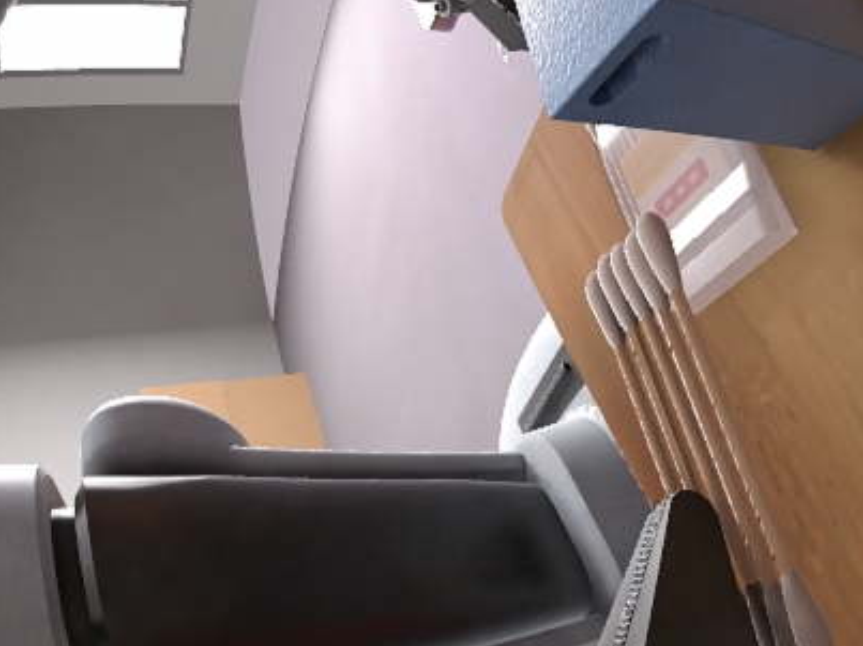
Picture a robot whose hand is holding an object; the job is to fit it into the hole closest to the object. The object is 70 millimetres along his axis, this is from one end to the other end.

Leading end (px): [619, 241]
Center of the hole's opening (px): [627, 72]
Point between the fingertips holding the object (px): [682, 484]
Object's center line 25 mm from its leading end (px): [674, 385]
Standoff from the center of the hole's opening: 32.0 mm
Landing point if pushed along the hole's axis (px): [567, 80]
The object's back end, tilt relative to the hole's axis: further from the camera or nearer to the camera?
Nearer
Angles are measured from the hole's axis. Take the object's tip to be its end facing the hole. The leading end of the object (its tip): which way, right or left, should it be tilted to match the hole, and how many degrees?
Right, 2°
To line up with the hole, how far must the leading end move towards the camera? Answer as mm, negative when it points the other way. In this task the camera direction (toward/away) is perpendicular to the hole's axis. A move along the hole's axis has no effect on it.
-3.9
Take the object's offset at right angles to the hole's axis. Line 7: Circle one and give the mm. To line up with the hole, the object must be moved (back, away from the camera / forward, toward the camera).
Back, away from the camera, 3.9 mm
